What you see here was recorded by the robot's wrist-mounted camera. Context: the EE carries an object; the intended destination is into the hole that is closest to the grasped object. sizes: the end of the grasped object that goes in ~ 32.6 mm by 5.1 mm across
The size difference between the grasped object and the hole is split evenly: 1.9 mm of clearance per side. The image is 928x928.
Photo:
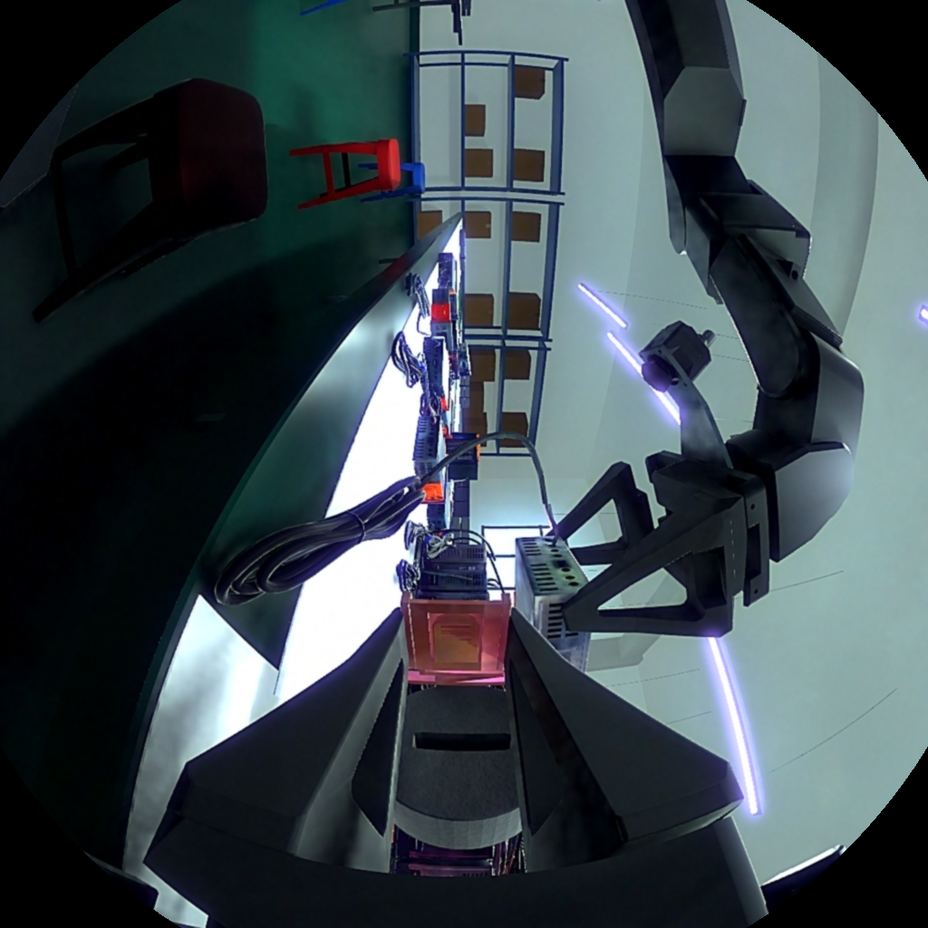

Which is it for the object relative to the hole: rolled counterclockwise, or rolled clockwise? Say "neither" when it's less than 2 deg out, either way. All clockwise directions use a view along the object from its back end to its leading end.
neither
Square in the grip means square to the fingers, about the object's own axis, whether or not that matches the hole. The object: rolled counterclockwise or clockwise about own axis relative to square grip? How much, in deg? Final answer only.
clockwise, 1.5 deg
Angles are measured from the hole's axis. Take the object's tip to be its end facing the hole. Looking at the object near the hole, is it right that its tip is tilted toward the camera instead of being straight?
No
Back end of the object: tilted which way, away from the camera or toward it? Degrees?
Toward the camera, 11.0°
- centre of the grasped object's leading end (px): [456, 680]
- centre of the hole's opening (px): [462, 742]
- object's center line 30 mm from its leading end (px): [456, 615]
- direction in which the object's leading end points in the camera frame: [0.00, 0.94, 0.34]
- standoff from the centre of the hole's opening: 33.3 mm
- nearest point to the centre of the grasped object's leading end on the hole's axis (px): [463, 680]
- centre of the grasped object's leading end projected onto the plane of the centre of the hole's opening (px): [457, 742]
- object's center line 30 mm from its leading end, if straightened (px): [456, 602]
